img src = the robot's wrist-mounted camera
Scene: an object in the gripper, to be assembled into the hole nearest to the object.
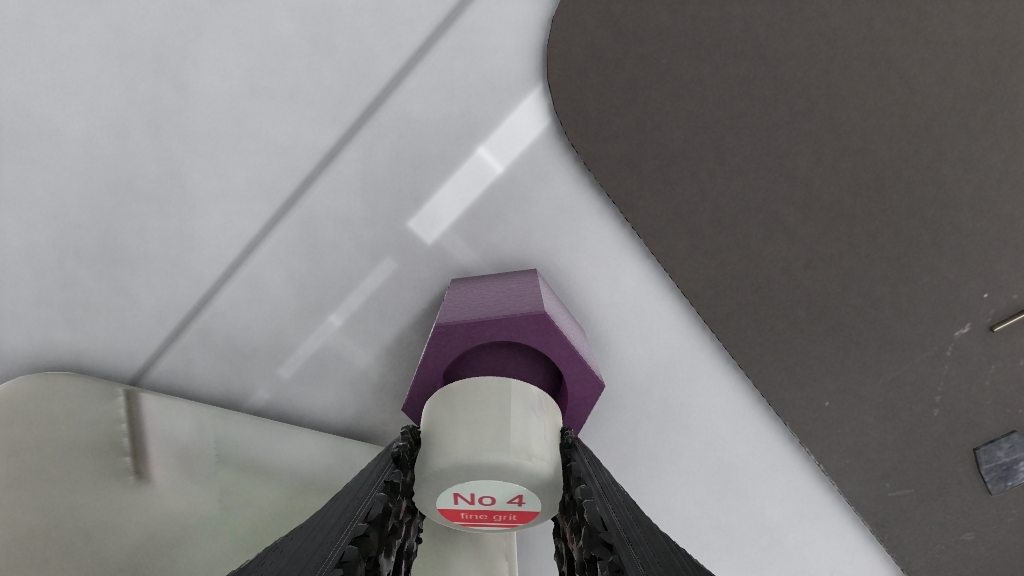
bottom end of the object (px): (492, 420)
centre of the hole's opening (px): (502, 399)
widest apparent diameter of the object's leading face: 139 px
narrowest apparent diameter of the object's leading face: 81 px
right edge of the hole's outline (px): (568, 401)
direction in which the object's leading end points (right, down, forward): [0.01, -0.63, 0.77]
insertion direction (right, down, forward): [-0.01, -0.34, 0.94]
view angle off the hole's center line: 34 degrees
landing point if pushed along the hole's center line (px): (493, 389)
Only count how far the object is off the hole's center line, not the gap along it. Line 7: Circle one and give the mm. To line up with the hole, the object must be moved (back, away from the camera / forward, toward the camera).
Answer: Back, away from the camera, 2.8 mm
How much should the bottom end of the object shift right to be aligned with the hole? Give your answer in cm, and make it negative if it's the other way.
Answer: 0.22
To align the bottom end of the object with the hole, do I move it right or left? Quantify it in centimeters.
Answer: right, 0.22 cm
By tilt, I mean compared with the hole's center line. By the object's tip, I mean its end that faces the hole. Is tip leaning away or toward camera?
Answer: toward
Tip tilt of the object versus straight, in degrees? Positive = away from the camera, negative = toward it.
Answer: -20°
